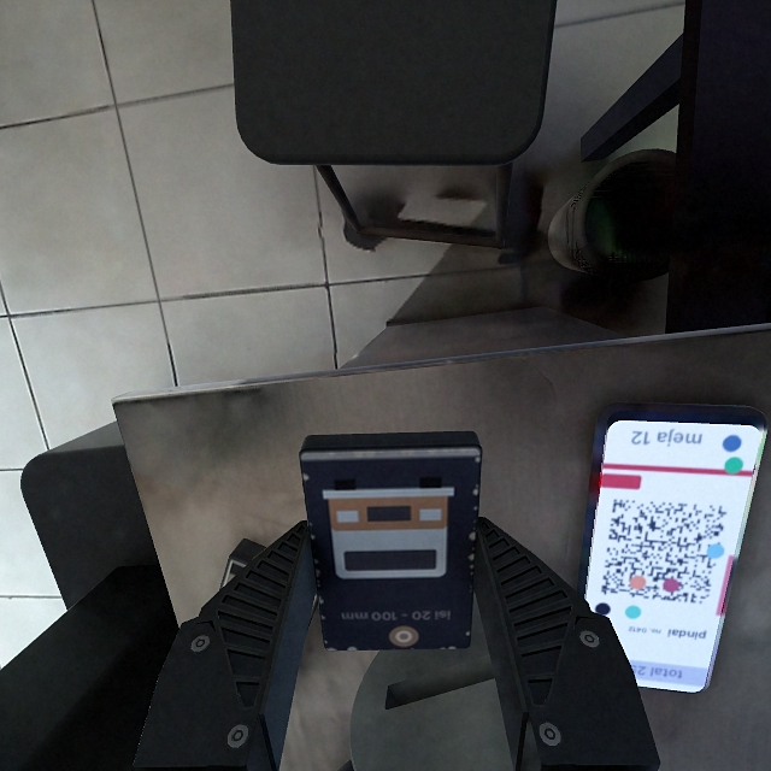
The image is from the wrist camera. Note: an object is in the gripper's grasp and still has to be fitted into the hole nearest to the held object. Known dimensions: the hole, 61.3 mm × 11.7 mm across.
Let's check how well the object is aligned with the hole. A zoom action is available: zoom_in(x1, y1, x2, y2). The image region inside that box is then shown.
zoom_in(120, 311, 580, 771)
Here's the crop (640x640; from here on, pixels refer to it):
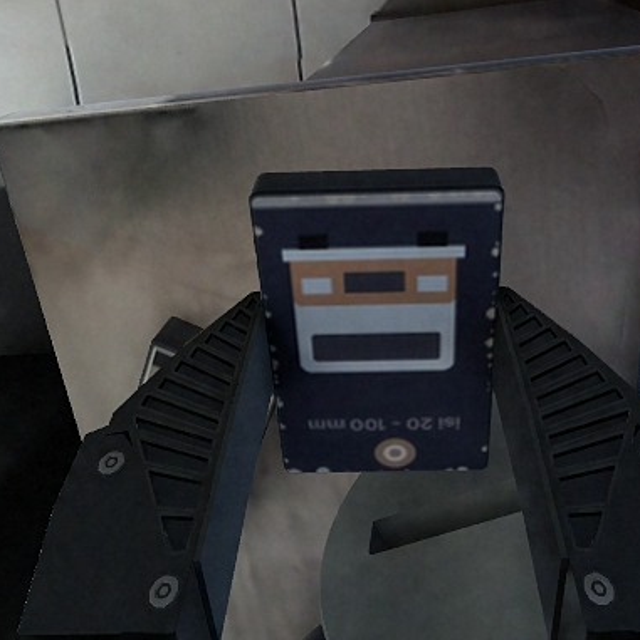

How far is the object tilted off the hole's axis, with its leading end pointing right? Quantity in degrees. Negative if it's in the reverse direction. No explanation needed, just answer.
-20

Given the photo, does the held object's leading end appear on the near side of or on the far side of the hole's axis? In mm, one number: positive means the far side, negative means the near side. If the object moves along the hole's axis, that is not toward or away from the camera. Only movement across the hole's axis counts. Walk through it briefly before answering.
Leading end at [385, 458], hole at [458, 511]
Gap along the axis ≈ 25.9 mm
Pushed straight in, it lands at [426, 524]
Its miss has a component of 11.3 px to the far side
Scale that way ≈ 2.59 px/mm
Offset = 11.3 / 2.59 = 4.4 mm
=> 4.4

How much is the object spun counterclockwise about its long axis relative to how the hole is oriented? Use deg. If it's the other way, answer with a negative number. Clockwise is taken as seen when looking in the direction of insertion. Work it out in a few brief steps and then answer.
Across its leading end, its midline runs from [287, 460] to [484, 456]
Matched to the hole, that would run from [288, 451] to [486, 465]
So it's rolled about 6° counterclockwise
=> 6

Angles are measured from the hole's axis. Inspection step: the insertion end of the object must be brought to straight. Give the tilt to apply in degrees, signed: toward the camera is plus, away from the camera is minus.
22°
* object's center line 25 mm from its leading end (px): [383, 397]
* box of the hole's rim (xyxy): [367, 466, 557, 556]
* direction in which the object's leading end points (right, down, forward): [0.03, 0.92, 0.39]
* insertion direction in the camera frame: [0.48, 0.86, 0.15]
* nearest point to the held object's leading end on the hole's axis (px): [418, 444]
